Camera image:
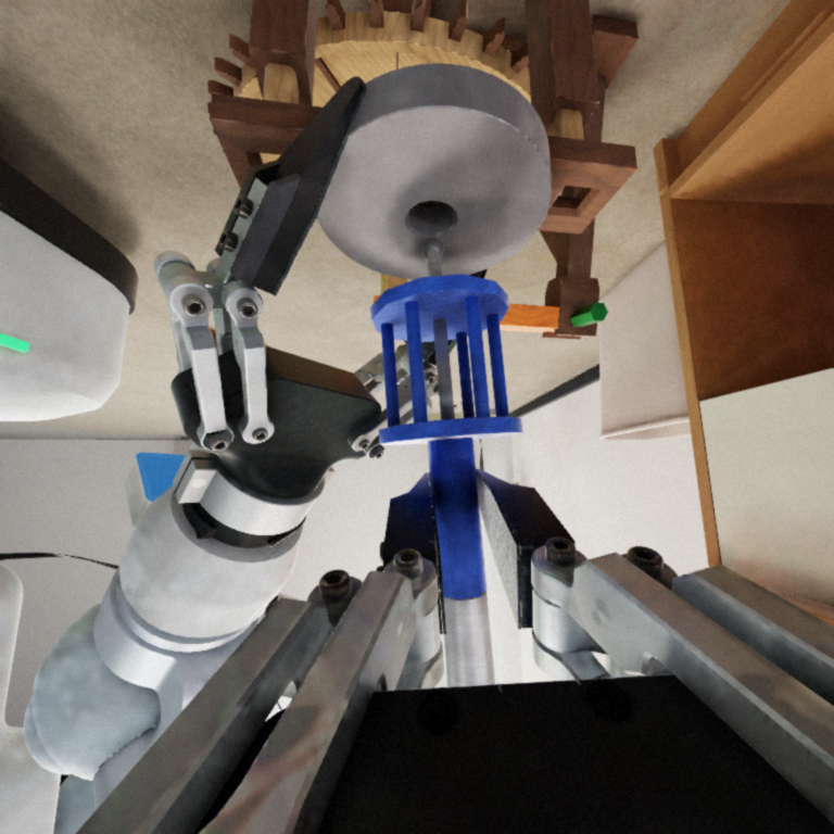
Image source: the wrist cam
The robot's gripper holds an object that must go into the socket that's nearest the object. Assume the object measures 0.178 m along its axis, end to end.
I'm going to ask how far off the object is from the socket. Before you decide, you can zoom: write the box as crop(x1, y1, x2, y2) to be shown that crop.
crop(350, 180, 510, 340)
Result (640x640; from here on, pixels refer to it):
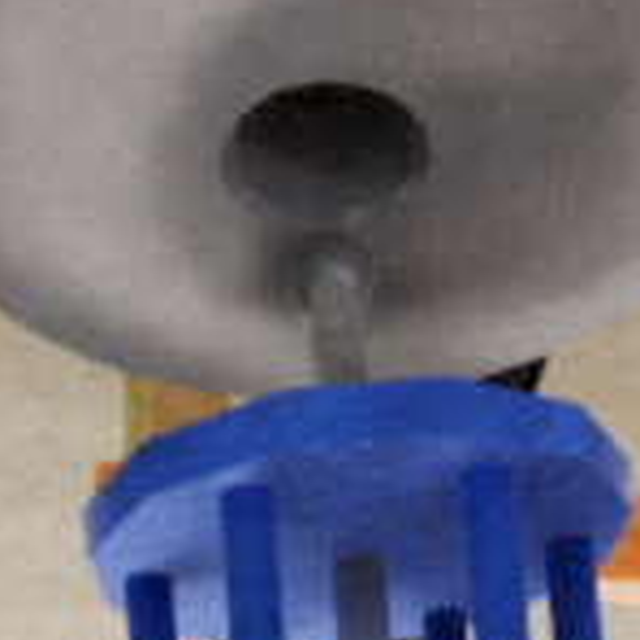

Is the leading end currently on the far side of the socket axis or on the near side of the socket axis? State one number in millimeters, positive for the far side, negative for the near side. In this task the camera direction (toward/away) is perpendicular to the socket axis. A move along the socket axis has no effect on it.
9.3

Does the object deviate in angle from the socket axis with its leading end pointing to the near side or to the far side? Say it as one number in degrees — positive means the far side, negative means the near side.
-4

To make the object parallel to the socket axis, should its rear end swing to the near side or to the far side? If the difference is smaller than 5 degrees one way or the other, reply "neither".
neither

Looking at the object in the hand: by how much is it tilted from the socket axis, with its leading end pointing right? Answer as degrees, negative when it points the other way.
-4

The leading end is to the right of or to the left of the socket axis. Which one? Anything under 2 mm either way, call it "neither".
neither
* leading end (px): (329, 236)
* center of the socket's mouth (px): (326, 161)
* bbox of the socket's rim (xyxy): [228, 87, 424, 225]
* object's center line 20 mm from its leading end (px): (346, 438)
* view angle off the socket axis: 52 degrees
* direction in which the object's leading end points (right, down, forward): [-0.08, -0.99, 0.11]
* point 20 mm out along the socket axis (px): (327, 370)

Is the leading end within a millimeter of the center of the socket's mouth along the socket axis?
yes
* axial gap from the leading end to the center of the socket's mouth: 0.7 mm
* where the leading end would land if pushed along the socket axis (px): (329, 229)
